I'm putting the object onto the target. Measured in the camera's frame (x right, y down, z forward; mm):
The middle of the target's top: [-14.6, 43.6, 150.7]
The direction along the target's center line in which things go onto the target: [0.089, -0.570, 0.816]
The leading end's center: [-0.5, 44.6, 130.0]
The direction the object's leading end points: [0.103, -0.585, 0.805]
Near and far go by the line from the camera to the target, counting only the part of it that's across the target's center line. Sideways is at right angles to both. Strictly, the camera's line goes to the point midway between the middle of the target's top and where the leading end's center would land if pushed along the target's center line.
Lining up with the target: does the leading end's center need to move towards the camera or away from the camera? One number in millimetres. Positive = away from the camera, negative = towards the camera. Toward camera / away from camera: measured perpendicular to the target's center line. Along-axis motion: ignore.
13

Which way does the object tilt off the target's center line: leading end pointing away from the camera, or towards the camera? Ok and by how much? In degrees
1 degree towards

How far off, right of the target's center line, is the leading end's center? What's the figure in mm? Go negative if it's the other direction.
14

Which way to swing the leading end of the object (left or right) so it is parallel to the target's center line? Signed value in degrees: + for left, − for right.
1
